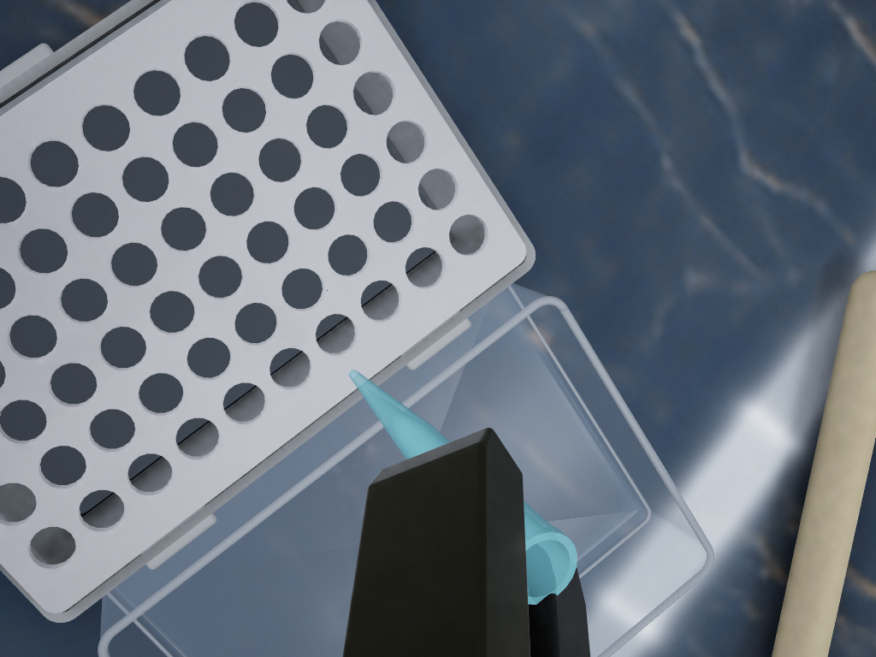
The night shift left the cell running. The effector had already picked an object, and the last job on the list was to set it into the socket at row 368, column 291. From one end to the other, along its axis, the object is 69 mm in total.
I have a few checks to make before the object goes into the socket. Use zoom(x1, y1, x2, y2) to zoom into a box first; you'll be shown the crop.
zoom(230, 270, 430, 470)
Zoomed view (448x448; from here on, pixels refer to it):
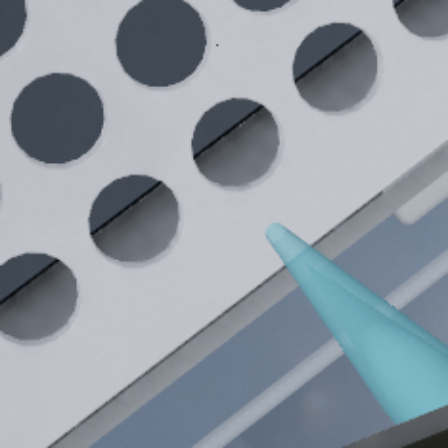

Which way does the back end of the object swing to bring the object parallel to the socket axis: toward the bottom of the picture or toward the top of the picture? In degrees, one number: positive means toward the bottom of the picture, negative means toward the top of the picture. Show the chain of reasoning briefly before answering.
Leading end at (274, 232)
30 mm back along its center line: (417, 377)
If it were straight, that would be at (364, 323)
The difference has a component of 60.1 px toward the bottom of the picture
At about 14.56 px/mm, that's 60.1 / 14.56 = 4.1 mm
Its back end leans asin(4.1 / 30) = 8° that way, so its leading end points toward the top of the picture
Final answer: -8

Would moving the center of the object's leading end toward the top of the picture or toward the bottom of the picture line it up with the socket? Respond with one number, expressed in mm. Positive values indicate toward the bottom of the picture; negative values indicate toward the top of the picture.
0.7

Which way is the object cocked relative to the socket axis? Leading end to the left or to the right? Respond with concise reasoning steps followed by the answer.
Leading end at (274, 232)
30 mm back along its center line: (417, 377)
If it were straight, that would be at (364, 323)
The difference has a component of 54.9 px to the right
At about 14.53 px/mm, that's 54.9 / 14.53 = 3.8 mm
Its back end leans asin(3.8 / 30) = 7° that way, so its leading end points to the left
Final answer: left

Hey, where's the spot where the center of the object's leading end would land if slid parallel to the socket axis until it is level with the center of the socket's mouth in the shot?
(249, 206)

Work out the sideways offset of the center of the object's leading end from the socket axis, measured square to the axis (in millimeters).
9.5
